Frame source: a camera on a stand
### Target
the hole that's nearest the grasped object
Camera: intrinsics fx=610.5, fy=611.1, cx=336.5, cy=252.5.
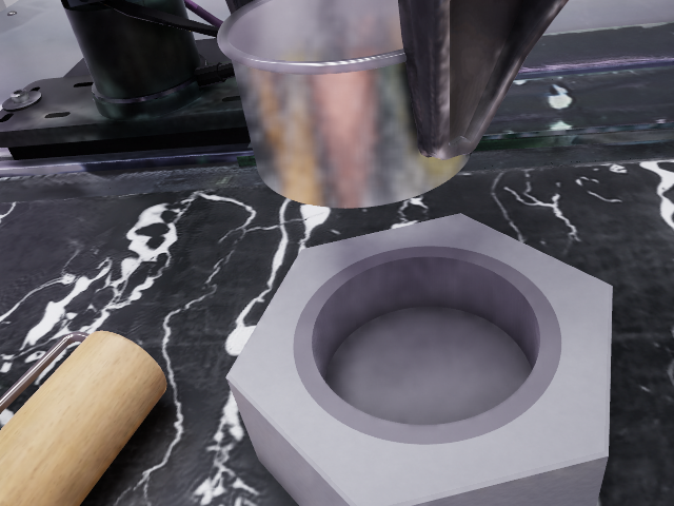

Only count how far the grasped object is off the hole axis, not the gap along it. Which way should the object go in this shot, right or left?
It should go right.
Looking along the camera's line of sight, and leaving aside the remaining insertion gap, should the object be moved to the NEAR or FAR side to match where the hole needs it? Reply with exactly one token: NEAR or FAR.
NEAR
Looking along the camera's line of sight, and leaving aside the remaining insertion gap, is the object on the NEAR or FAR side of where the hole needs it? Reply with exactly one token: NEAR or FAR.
FAR
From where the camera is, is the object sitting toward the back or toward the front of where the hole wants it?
back
